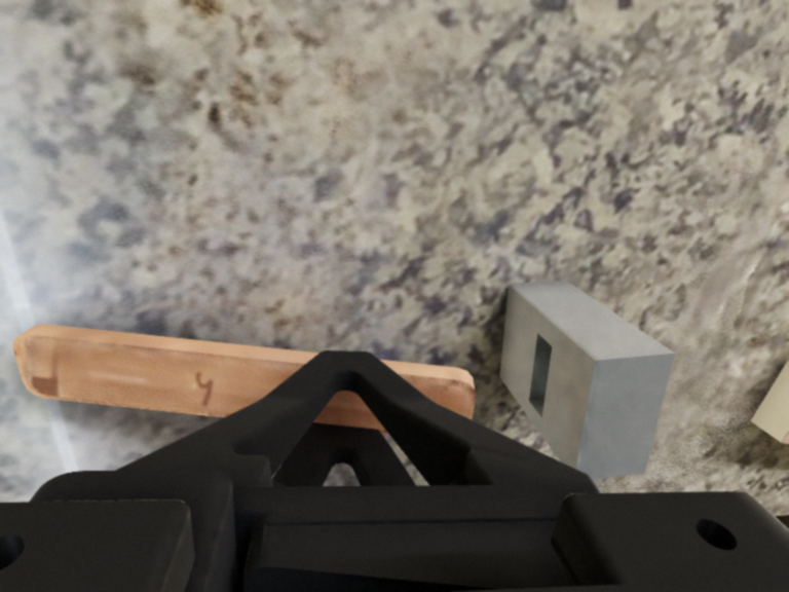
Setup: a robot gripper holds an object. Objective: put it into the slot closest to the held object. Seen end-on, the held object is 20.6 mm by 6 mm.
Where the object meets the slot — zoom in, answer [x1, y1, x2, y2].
[120, 132, 580, 592]
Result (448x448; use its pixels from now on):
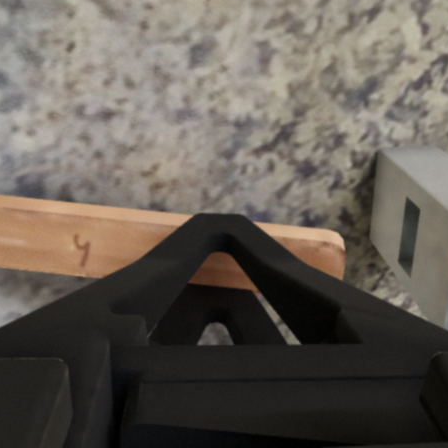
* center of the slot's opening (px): x=408, y=237
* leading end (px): x=342, y=268
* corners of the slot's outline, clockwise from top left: x=406, y=195, x=420, y=209, x=410, y=278, x=397, y=262
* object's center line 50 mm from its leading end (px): x=167, y=249
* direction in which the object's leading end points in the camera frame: [0.99, 0.10, -0.02]
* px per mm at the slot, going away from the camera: 1.5
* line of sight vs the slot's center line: 65°
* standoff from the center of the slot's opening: 23 mm
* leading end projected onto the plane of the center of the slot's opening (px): x=416, y=260
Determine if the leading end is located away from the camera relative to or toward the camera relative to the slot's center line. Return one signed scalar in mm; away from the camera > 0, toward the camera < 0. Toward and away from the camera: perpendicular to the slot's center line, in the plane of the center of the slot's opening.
-3
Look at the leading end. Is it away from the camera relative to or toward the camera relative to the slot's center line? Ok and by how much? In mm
toward, 3 mm
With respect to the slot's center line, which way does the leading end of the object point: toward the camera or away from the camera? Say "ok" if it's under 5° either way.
toward
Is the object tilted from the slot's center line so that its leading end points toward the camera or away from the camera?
toward
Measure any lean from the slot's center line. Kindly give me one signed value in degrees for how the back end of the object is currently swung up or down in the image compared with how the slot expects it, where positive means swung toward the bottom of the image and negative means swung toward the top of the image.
-12°
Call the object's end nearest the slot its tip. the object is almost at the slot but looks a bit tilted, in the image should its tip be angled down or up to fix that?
its tip should be angled up.
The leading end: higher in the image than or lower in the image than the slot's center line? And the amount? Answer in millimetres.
lower, 7 mm
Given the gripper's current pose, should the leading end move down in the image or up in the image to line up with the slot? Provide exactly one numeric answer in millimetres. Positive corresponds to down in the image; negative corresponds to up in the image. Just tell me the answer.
-7
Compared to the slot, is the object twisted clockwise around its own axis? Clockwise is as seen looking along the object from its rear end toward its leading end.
yes
